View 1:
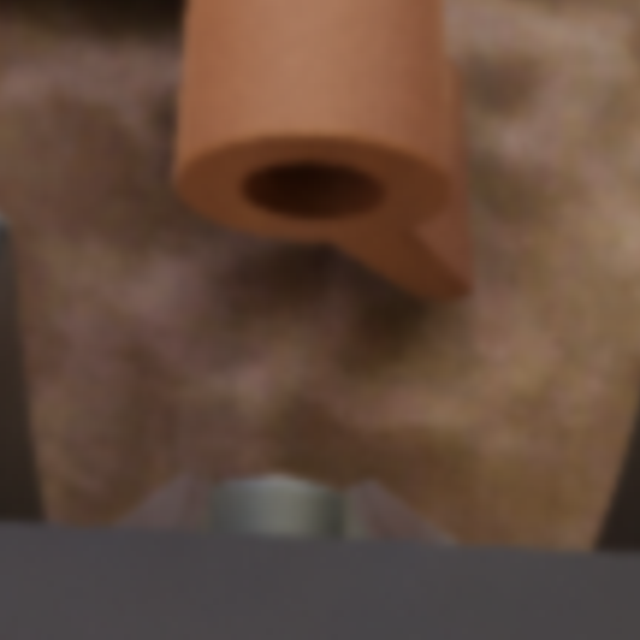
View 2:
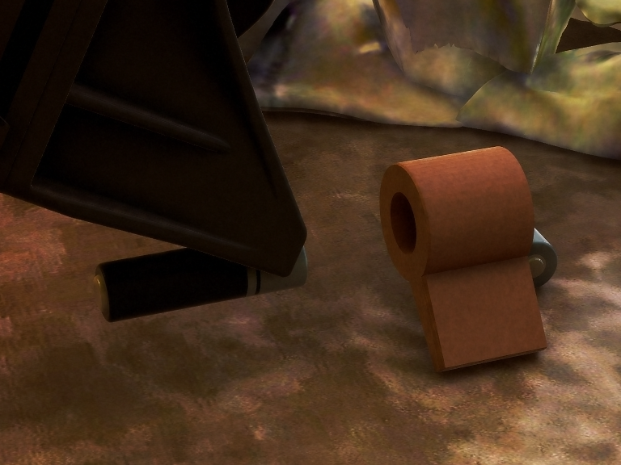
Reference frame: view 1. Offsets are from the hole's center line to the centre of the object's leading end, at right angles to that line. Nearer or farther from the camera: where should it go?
nearer

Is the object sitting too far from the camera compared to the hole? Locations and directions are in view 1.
Yes

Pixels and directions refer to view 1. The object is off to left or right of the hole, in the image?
Left

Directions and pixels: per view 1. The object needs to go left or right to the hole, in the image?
Right

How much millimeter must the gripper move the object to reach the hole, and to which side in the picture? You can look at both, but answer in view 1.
2.9 mm to the right
